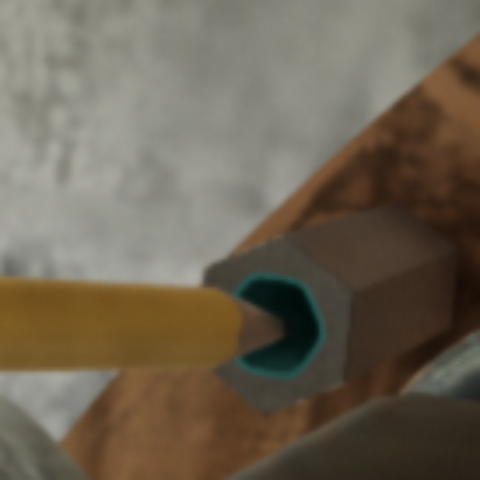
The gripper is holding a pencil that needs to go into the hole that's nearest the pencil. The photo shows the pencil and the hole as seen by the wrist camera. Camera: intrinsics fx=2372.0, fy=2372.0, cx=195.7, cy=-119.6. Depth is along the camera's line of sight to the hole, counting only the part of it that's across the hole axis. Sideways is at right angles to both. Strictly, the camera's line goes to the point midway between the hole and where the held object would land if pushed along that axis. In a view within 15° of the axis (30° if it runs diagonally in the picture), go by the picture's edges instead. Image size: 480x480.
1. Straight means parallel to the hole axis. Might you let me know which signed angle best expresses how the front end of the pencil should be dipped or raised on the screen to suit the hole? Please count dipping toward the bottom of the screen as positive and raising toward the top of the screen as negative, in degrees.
-9°
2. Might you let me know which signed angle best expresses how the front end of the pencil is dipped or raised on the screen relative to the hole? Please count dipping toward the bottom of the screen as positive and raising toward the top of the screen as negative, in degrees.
+9°
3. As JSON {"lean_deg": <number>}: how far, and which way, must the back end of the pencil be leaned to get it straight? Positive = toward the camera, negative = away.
{"lean_deg": 4}
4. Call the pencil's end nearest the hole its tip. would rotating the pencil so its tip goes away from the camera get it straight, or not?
yes
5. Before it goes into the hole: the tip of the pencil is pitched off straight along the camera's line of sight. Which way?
Toward the lens
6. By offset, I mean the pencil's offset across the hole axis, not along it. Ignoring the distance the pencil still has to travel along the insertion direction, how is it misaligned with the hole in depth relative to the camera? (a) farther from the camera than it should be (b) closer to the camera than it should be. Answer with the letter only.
b
